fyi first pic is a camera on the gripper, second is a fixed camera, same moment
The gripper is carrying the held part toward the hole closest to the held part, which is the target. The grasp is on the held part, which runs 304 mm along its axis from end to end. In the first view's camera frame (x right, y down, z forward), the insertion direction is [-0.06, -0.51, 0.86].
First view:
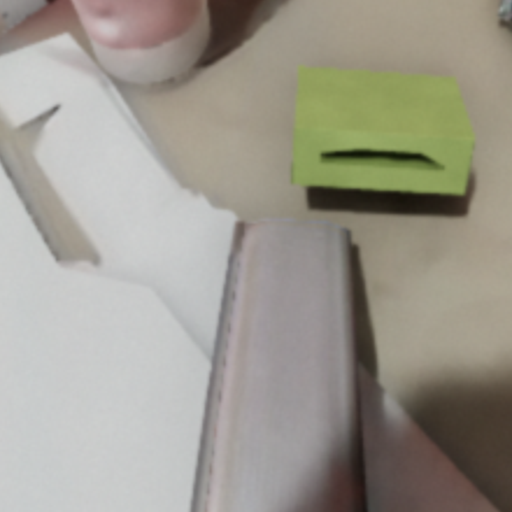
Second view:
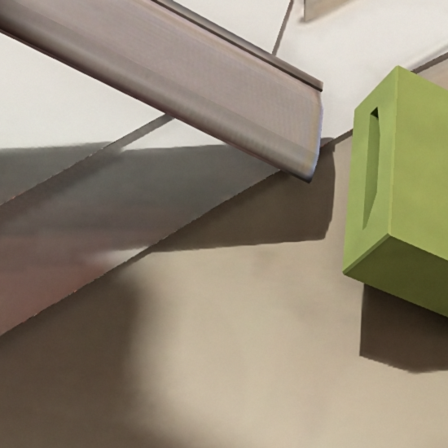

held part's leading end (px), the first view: [292, 224]
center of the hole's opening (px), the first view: [383, 158]
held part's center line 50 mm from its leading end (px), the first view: [286, 347]
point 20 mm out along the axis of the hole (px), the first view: [388, 201]
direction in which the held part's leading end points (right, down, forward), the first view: [-0.06, -0.46, 0.88]
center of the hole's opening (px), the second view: [372, 163]
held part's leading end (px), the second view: [318, 130]
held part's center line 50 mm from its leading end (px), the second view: [129, 32]
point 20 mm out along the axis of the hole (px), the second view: [292, 126]
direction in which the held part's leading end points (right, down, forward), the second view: [0.83, 0.35, 0.44]
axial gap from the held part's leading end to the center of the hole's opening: 4 mm
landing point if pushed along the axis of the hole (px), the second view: [331, 136]
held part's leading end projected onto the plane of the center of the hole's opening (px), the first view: [293, 217]

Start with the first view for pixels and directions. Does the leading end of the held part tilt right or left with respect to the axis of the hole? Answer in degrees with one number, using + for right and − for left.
-0.2

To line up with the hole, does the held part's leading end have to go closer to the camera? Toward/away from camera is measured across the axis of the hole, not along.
yes

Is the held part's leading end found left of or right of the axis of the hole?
left

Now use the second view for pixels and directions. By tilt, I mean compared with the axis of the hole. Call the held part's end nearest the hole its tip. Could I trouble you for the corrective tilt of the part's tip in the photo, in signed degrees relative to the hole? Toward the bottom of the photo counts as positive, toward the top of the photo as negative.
-2.3°

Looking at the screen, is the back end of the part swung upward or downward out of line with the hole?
upward
